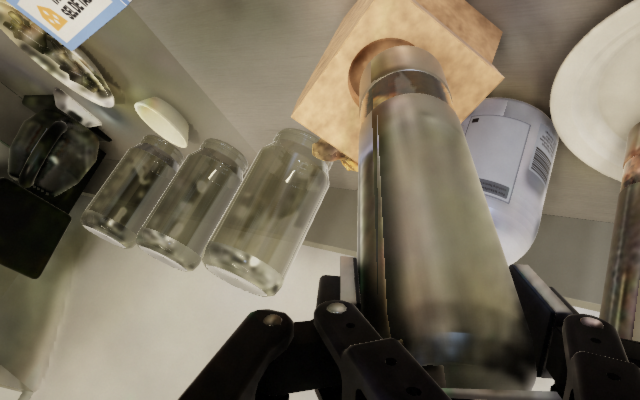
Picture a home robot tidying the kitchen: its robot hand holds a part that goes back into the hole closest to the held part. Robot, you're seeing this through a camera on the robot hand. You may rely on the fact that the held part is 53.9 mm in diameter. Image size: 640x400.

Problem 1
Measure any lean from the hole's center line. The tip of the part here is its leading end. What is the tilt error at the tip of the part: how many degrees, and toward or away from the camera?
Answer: 8° toward the camera
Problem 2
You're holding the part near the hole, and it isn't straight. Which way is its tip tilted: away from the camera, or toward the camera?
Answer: toward
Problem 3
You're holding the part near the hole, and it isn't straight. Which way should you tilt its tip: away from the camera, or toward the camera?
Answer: away
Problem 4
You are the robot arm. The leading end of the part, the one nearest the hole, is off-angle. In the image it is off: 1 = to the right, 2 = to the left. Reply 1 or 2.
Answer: 1
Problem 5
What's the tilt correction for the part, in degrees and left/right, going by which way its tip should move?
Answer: 2° left
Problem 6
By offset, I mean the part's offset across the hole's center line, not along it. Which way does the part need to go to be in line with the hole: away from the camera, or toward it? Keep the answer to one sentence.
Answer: It needs to go away from the camera.
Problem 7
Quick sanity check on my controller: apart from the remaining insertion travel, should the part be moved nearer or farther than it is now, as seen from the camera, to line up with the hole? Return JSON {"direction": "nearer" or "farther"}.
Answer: {"direction": "farther"}
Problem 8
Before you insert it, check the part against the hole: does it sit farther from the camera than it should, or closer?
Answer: Closer
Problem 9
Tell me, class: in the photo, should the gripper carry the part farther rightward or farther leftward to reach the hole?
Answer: It should carry it farther leftward.
